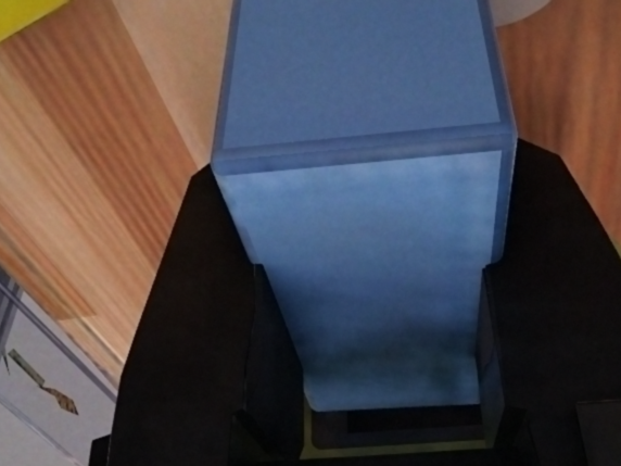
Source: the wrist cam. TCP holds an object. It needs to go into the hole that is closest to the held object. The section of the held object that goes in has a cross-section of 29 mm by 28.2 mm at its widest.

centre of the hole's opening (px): (408, 348)
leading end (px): (392, 332)
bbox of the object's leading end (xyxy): [310, 258, 486, 415]
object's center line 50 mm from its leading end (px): (367, 118)
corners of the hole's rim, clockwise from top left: (325, 286), (481, 273), (508, 423), (326, 434)
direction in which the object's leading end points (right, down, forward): [0.14, 0.57, 0.81]
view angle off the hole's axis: 31°
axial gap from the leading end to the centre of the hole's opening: 0.59 cm
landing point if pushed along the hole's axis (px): (394, 349)
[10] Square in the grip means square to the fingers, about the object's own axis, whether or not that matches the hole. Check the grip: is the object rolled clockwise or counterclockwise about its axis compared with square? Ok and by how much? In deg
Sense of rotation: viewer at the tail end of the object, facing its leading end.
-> clockwise, 1°
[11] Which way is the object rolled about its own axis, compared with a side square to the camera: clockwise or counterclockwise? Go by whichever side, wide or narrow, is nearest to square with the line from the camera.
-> clockwise
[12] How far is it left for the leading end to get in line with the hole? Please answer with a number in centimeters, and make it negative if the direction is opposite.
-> -0.25
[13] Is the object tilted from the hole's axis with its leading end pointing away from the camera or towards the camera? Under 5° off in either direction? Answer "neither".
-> neither
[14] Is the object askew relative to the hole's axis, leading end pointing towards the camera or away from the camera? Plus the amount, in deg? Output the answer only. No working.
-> away, 4°
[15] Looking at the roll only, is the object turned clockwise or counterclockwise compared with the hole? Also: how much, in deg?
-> clockwise, 1°
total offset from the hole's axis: 0.25 cm
